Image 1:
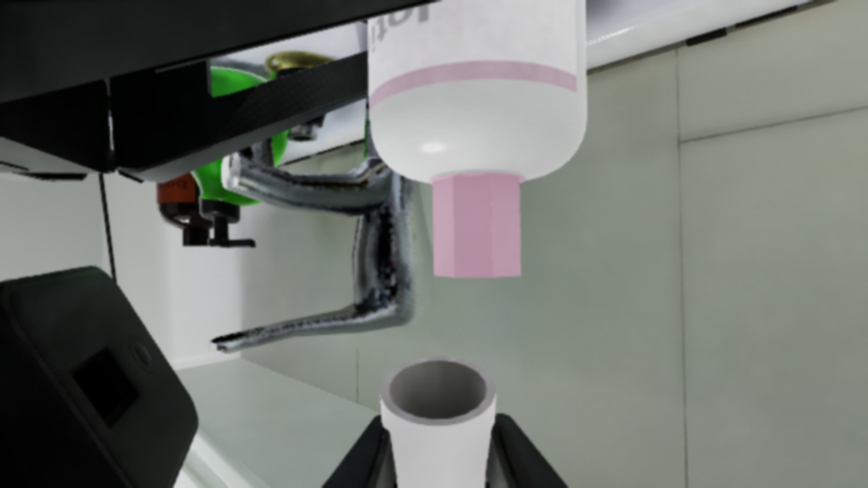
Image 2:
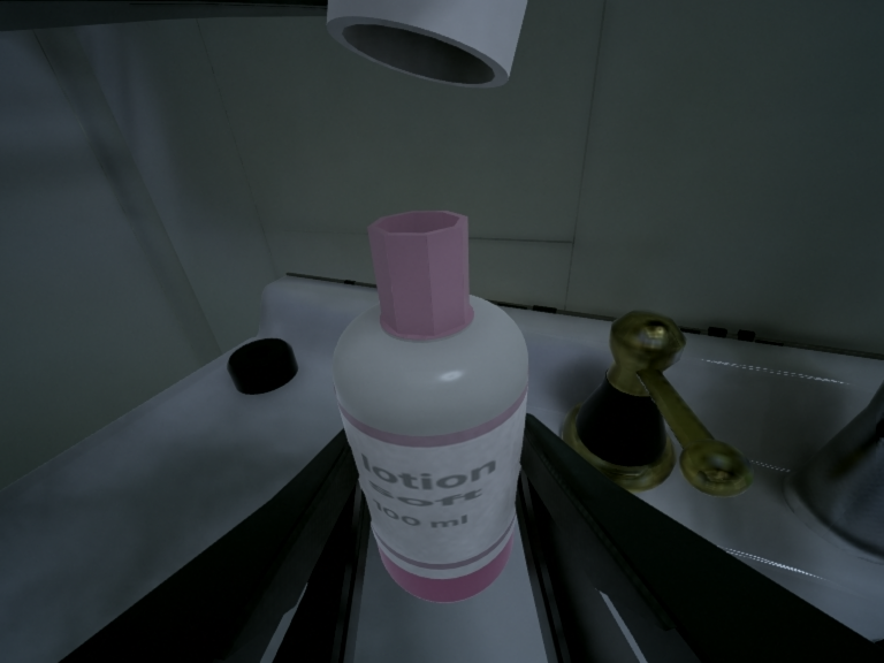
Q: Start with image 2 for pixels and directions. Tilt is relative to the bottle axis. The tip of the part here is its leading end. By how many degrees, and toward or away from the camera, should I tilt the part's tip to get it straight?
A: 5.5 degrees, away from the camera.
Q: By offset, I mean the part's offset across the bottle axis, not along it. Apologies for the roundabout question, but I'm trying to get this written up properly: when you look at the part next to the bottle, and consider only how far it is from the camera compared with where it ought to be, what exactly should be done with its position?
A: Move it farther from the camera
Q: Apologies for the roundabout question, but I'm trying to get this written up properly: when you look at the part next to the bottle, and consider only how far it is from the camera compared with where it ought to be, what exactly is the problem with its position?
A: It's too close to the camera
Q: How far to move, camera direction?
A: 8.4 mm away from the camera.
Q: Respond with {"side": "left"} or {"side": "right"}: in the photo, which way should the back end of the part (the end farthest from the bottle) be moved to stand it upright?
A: {"side": "left"}
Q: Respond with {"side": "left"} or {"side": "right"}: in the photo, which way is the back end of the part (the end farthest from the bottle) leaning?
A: {"side": "right"}
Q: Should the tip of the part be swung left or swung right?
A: It should be swung right.
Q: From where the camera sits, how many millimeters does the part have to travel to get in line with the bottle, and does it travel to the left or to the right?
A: 2.6 mm, to the left
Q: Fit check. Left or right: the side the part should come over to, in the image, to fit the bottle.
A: Left
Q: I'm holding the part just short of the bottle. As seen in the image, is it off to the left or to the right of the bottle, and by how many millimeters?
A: To the right, 2.6 mm
